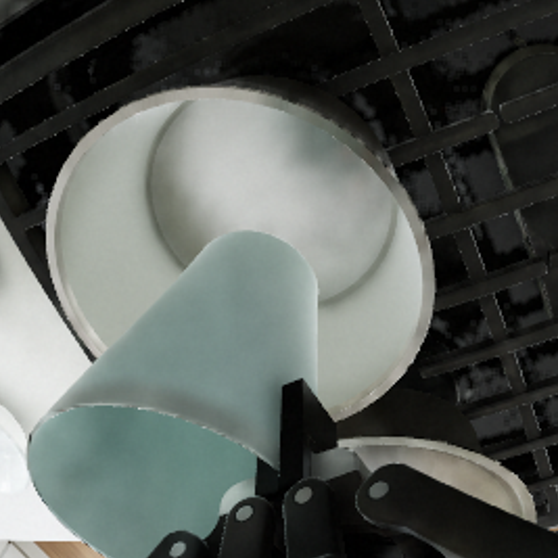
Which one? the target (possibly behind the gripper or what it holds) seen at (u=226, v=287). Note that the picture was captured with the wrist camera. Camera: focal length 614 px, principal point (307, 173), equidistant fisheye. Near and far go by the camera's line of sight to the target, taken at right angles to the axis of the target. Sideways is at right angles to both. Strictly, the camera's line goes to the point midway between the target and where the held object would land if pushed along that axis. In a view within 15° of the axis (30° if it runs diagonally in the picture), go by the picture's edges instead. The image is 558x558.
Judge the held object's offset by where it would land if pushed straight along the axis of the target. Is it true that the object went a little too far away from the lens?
No
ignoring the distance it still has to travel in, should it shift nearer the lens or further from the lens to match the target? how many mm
further from the lens, 11.4 mm
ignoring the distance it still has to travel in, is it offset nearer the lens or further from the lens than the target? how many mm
nearer the lens, 11.4 mm
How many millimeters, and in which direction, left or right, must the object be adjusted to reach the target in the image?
11.2 mm, left
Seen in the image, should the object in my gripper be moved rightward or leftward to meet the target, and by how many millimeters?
Leftward, 11.2 mm
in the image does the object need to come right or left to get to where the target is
left
